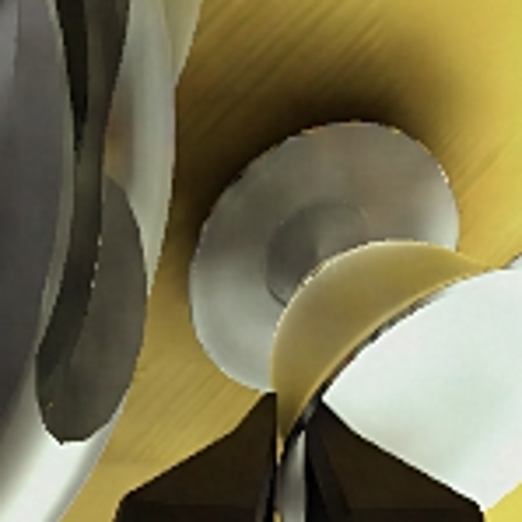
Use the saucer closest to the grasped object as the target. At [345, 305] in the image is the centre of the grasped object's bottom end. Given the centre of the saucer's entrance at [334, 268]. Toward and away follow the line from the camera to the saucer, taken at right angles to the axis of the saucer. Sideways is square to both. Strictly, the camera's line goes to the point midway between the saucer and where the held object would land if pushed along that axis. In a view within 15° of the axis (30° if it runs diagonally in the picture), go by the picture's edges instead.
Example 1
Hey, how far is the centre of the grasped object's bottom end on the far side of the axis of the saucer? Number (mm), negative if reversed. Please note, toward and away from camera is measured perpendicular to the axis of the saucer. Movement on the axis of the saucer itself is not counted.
-9.9
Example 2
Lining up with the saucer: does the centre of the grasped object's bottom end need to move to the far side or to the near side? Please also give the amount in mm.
Far side, 9.9 mm
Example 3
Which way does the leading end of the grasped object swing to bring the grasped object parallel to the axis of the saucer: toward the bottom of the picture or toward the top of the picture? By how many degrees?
Down, 4°
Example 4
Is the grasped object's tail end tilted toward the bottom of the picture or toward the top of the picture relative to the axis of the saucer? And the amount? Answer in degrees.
Down, 4°
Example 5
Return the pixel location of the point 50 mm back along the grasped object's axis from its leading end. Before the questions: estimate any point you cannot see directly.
[447, 425]
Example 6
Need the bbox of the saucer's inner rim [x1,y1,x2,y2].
[201, 134, 450, 386]
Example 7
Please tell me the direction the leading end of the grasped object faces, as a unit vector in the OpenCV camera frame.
[-0.50, -0.48, 0.72]
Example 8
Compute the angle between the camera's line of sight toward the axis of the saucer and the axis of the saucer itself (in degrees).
39°
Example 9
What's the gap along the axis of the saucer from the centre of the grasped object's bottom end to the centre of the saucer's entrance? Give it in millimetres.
26.6 mm
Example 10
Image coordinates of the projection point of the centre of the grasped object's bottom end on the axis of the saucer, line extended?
[378, 310]
